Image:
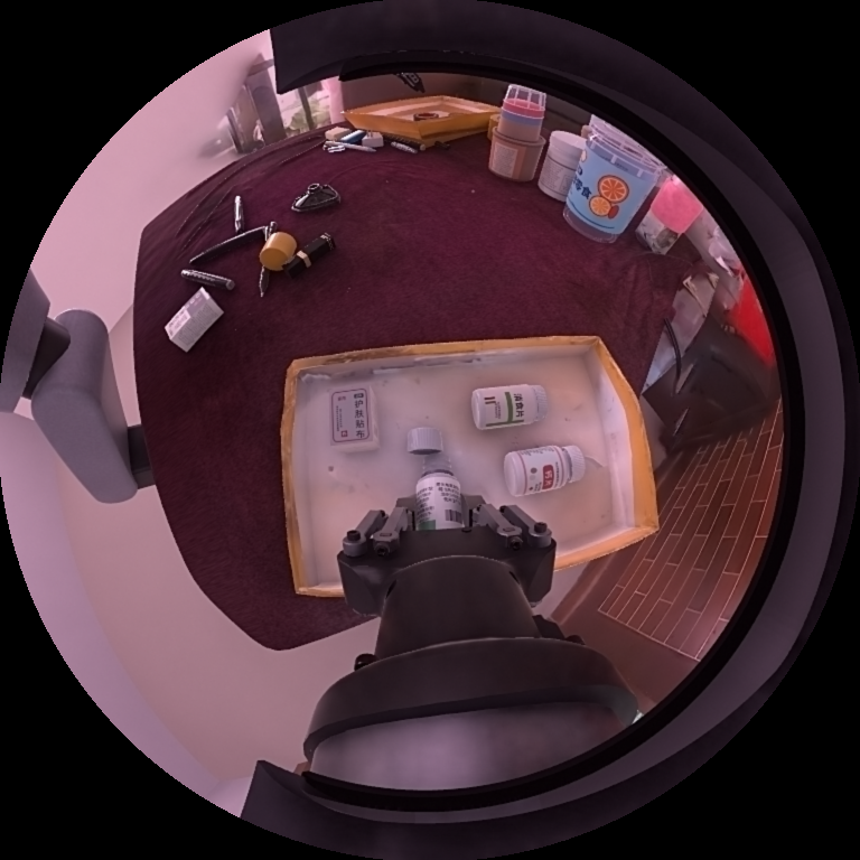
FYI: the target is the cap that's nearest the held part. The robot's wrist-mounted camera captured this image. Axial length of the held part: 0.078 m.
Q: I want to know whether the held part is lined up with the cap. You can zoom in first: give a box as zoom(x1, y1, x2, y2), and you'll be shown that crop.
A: zoom(380, 440, 500, 560)
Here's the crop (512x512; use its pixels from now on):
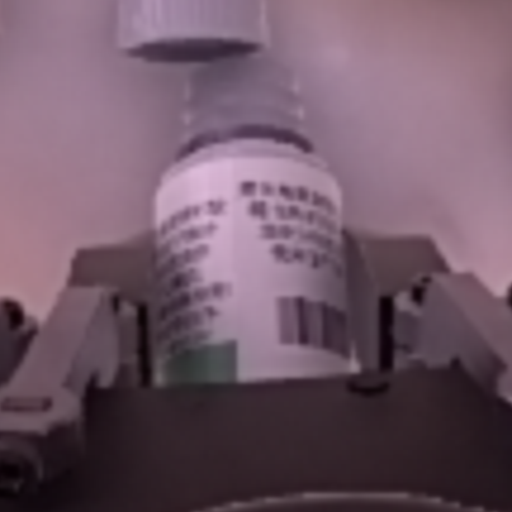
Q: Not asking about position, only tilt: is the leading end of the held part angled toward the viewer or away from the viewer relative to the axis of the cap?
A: Away
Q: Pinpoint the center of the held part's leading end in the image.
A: [241, 86]
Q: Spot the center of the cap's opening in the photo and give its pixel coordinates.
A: [192, 50]
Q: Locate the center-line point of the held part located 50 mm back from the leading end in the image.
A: [254, 334]
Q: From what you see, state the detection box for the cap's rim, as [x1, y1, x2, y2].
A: [124, 38, 260, 61]
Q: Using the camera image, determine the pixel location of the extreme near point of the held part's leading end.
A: [241, 55]
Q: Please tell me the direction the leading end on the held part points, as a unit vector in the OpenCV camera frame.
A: [-0.03, -0.79, 0.61]
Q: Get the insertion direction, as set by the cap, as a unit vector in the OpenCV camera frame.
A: [-0.03, -0.97, 0.24]
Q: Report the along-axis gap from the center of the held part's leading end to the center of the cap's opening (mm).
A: 6.1 mm
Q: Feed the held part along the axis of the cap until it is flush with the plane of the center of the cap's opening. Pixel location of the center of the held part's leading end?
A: [240, 54]
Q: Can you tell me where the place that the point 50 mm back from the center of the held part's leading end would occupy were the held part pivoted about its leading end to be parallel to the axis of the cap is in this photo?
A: [251, 351]
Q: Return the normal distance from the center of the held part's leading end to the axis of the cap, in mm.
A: 10.6 mm
